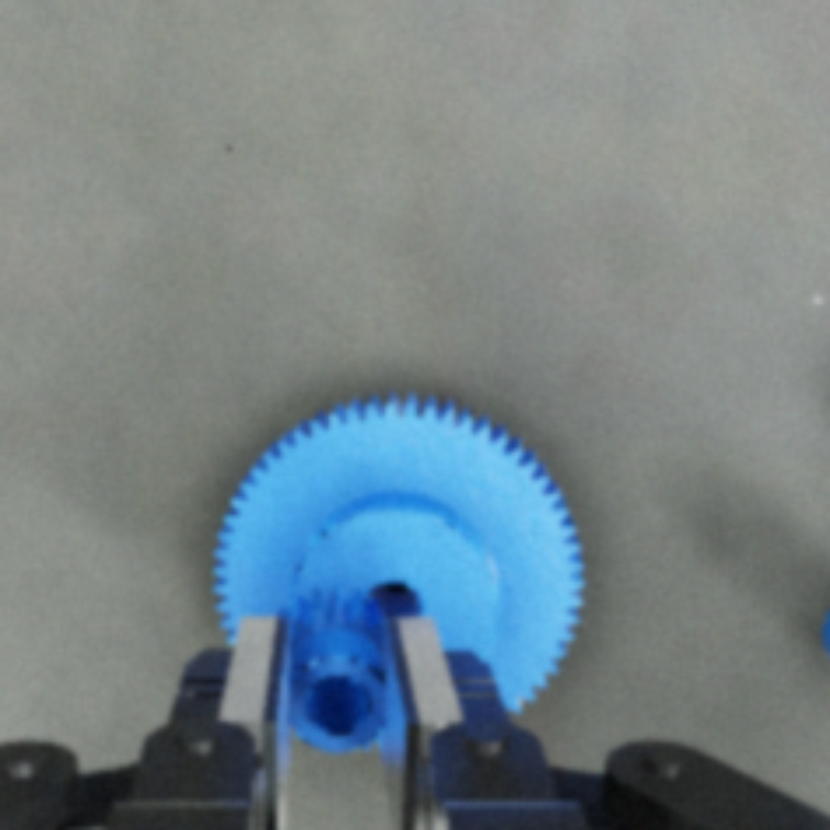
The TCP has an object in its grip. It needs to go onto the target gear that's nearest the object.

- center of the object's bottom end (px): (334, 650)
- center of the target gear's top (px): (393, 609)
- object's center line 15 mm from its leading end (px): (336, 690)
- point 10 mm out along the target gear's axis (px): (390, 632)
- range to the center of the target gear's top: 17.5 cm
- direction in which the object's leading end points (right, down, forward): [-0.03, -0.29, 0.96]
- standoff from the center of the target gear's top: 2.6 mm
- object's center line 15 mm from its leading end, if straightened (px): (323, 689)
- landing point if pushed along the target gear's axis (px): (335, 644)
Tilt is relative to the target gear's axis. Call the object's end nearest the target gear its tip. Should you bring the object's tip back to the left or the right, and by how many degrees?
The right, 7°
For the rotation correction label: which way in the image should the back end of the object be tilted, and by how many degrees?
Left, 7°
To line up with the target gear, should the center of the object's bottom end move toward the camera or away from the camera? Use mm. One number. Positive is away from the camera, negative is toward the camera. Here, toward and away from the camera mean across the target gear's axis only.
-7.9
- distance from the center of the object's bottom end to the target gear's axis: 11.0 mm
